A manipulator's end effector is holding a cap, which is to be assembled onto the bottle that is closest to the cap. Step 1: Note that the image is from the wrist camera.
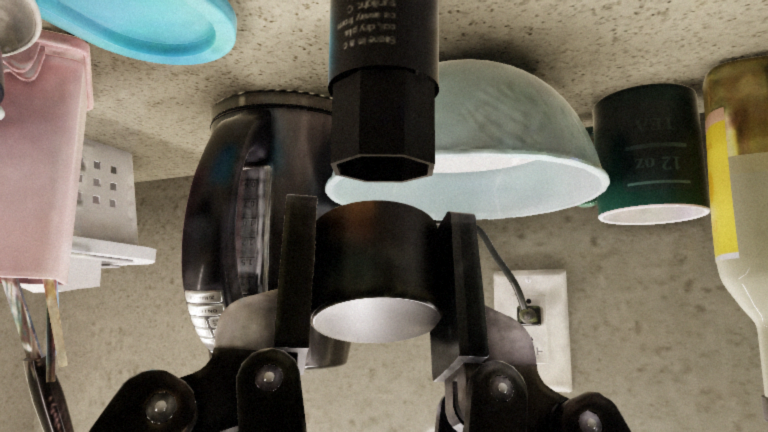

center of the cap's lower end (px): x=374, y=233
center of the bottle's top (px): x=382, y=170
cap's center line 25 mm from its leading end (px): x=375, y=323
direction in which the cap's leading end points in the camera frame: [-0.02, -0.85, 0.52]
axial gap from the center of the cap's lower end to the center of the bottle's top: 16.0 mm
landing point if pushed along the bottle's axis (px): x=375, y=175

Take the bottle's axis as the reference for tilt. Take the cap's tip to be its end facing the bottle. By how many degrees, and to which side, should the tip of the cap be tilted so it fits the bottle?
1.7° to the right

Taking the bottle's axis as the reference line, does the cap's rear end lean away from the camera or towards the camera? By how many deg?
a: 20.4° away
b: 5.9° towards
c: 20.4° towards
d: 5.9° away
c

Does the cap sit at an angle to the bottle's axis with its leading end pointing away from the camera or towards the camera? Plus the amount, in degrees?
away, 20.4°

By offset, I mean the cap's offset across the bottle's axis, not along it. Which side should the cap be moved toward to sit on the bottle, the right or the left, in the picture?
right

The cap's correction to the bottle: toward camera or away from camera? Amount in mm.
Toward camera, 5.7 mm.

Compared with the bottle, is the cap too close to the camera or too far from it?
Too far
